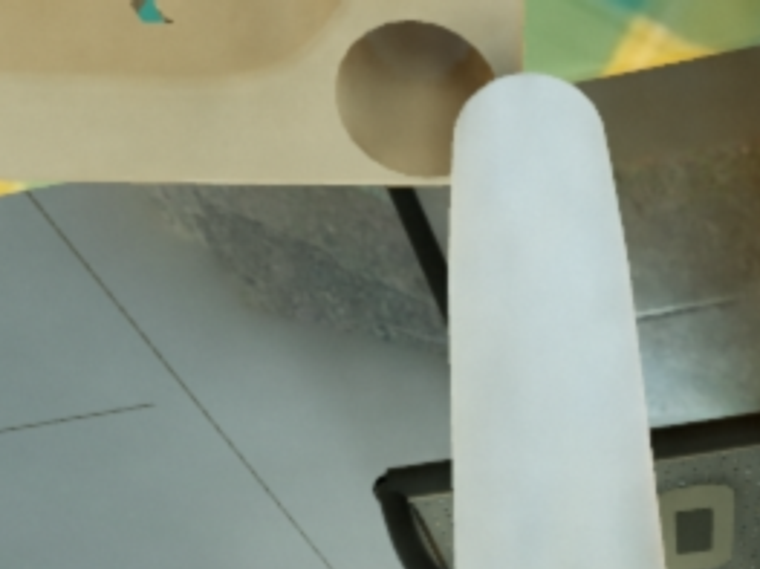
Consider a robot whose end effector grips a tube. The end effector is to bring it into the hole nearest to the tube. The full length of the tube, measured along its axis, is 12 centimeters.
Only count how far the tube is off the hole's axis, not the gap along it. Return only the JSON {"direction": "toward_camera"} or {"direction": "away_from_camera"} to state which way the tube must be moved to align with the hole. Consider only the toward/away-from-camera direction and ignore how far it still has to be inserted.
{"direction": "toward_camera"}
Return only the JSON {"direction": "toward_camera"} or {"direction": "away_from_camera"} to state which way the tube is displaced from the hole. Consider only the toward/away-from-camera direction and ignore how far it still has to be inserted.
{"direction": "away_from_camera"}
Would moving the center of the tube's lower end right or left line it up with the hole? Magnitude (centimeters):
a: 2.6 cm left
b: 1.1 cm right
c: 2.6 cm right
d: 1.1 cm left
d
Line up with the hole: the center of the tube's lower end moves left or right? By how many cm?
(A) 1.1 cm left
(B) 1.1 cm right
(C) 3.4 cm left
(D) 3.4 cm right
A
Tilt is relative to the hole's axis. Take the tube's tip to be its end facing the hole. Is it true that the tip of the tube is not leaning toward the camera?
No
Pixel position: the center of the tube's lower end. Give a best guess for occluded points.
[529, 142]
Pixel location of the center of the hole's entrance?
[419, 104]
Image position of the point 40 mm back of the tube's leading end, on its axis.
[553, 482]
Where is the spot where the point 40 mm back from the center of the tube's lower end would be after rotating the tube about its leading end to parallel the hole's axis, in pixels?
[554, 471]
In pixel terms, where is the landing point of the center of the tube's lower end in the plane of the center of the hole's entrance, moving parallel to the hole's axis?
[527, 116]
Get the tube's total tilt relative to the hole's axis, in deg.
2°
